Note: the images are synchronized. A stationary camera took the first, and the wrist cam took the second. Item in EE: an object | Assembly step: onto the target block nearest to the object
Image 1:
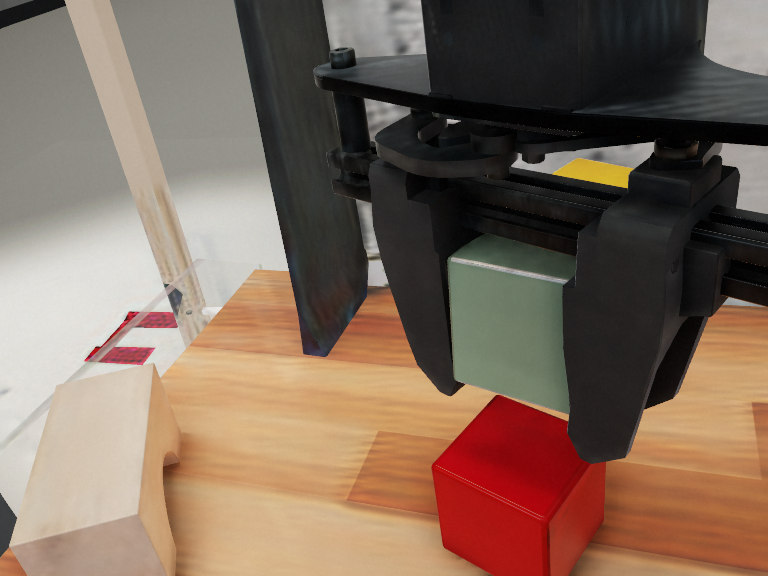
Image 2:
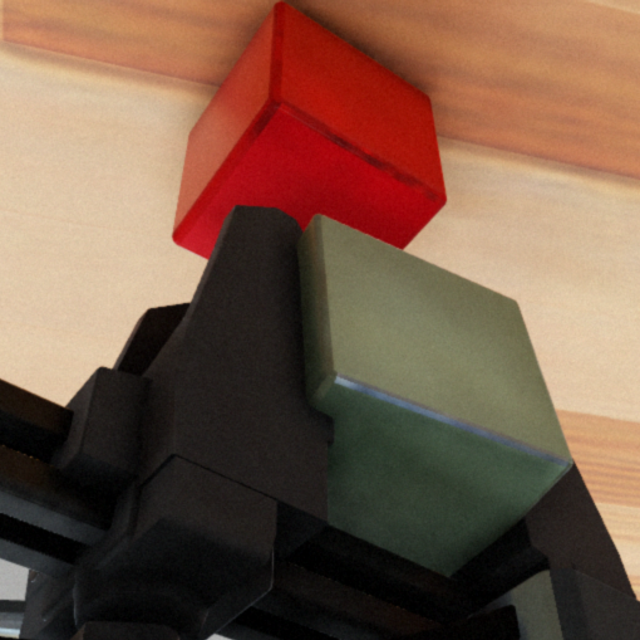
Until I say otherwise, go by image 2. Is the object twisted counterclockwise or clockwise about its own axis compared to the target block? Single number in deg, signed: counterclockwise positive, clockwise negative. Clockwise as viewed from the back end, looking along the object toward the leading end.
5
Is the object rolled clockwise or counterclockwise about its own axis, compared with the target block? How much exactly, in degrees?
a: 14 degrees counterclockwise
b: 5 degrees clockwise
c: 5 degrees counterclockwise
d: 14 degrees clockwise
c
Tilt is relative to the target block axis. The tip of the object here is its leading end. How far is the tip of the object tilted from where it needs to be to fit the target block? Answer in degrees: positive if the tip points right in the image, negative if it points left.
-3°
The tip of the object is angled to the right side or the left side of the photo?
It is angled to the left side.
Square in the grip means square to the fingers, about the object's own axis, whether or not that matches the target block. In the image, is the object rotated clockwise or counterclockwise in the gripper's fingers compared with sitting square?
counterclockwise
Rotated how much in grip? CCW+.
+9°
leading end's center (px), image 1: (547, 364)
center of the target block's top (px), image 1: (518, 449)
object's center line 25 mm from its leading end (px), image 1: (549, 256)
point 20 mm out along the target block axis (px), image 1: (514, 382)
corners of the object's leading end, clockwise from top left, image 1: (513, 318), (639, 347), (590, 422), (452, 381)
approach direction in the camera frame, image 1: [0.14, 0.84, 0.52]
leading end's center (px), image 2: (362, 341)
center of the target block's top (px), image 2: (307, 224)
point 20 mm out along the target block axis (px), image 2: (307, 318)
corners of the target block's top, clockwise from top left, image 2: (272, 96), (452, 202), (336, 327), (167, 245)
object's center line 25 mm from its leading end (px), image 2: (381, 488)
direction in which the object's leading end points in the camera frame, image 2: [-0.09, -0.65, 0.76]
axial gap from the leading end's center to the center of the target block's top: 24 mm
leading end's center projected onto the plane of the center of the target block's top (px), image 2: (356, 224)
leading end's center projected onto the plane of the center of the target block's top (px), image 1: (549, 448)
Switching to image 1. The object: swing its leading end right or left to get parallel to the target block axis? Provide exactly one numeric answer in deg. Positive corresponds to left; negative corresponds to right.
-2
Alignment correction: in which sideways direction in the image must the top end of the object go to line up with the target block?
Left
